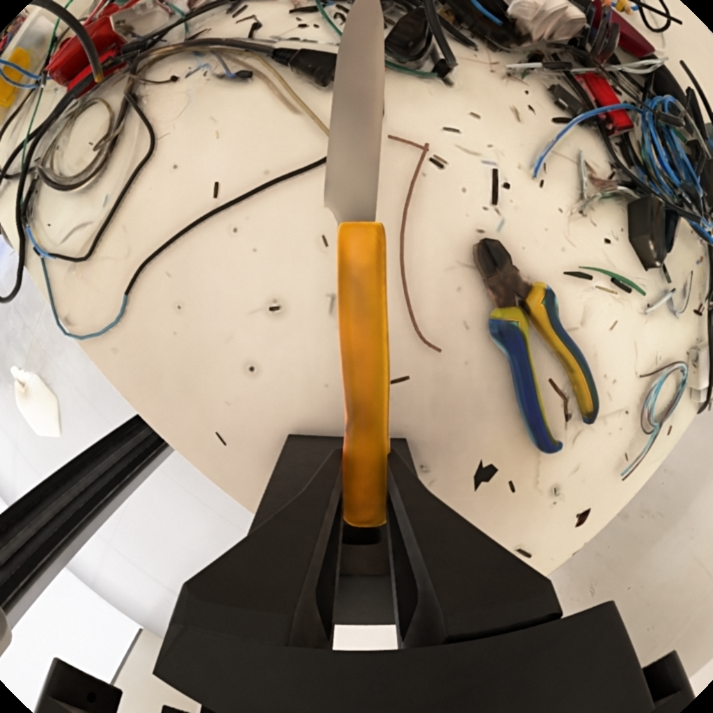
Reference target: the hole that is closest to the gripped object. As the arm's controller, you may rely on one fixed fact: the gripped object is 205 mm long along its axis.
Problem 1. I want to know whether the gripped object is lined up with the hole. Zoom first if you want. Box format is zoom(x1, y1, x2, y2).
zoom(230, 340, 490, 600)
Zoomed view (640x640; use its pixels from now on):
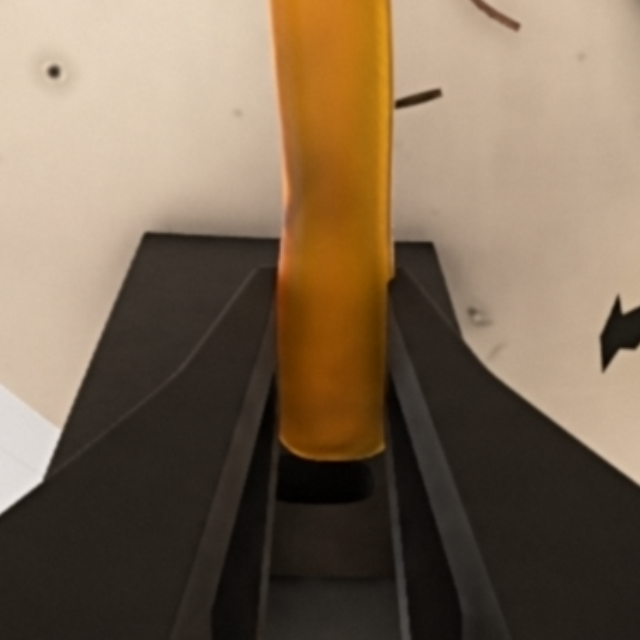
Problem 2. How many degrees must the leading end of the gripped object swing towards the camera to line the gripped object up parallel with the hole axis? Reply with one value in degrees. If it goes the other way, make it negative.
0
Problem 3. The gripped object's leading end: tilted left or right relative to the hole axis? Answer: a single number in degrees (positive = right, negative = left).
3
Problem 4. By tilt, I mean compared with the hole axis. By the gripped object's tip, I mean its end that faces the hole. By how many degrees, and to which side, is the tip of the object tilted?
3° to the right
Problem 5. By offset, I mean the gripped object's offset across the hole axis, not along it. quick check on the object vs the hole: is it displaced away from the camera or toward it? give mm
toward the camera, 1.9 mm
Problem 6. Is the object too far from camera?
No
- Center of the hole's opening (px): [313, 478]
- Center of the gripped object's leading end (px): [335, 448]
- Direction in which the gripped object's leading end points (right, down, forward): [0.02, 0.97, 0.22]
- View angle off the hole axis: 47 deg
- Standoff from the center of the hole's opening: 8.6 mm
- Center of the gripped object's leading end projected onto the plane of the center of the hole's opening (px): [332, 487]
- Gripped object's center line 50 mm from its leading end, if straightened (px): [354, 144]
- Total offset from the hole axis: 3.7 mm
